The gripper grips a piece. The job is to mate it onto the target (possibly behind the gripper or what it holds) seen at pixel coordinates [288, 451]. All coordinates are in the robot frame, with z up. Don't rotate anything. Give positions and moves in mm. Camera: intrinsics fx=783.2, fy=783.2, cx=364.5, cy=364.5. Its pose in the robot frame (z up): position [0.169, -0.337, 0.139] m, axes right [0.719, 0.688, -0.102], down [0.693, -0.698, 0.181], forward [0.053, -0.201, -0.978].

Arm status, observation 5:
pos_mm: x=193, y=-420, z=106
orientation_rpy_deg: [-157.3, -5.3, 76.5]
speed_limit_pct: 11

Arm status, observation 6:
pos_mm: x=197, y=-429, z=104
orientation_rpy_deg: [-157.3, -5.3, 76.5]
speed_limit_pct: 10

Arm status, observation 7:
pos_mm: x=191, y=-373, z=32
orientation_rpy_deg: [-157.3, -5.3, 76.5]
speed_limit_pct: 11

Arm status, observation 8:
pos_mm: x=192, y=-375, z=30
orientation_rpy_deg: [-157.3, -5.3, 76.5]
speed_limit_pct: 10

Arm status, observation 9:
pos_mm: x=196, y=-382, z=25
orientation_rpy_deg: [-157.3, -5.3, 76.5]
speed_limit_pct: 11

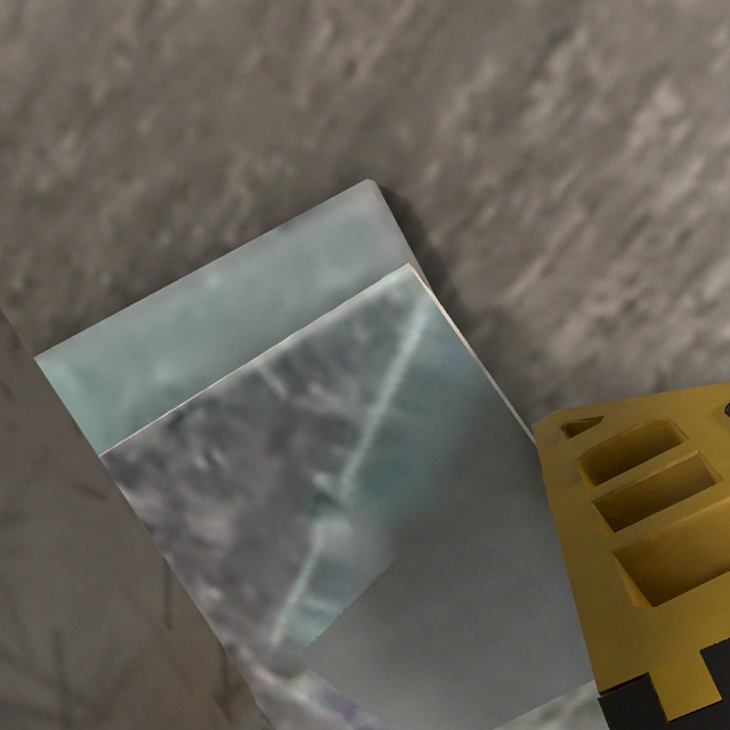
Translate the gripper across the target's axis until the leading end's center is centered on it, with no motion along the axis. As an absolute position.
x=175, y=-383, z=25

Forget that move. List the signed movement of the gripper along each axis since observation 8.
x=4, y=-7, z=-5
